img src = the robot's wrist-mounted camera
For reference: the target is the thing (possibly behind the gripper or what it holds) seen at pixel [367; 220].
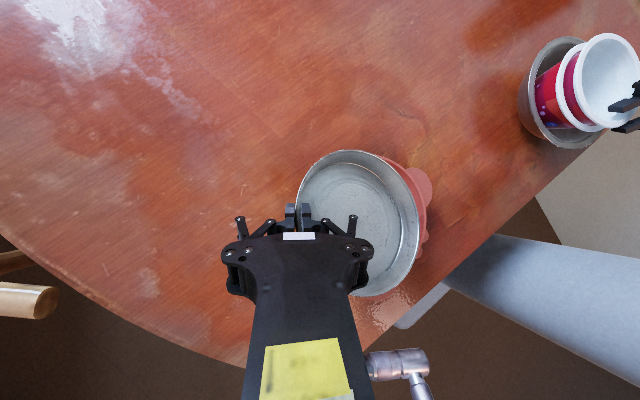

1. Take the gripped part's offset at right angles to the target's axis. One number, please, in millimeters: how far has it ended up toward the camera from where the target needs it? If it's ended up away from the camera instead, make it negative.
+25.6 mm

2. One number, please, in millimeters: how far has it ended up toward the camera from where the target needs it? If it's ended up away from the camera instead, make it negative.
+25.6 mm

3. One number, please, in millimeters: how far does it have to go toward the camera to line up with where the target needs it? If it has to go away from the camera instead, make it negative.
-25.6 mm

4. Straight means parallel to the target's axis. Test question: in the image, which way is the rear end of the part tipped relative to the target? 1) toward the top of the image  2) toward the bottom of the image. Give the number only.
1

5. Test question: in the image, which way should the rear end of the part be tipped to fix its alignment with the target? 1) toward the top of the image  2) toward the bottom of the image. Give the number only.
2

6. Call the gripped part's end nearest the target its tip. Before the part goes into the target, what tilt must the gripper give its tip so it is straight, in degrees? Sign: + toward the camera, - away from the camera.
-8°

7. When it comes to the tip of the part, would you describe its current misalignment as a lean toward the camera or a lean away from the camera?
Toward

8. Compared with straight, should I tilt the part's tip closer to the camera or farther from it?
Farther from the camera.
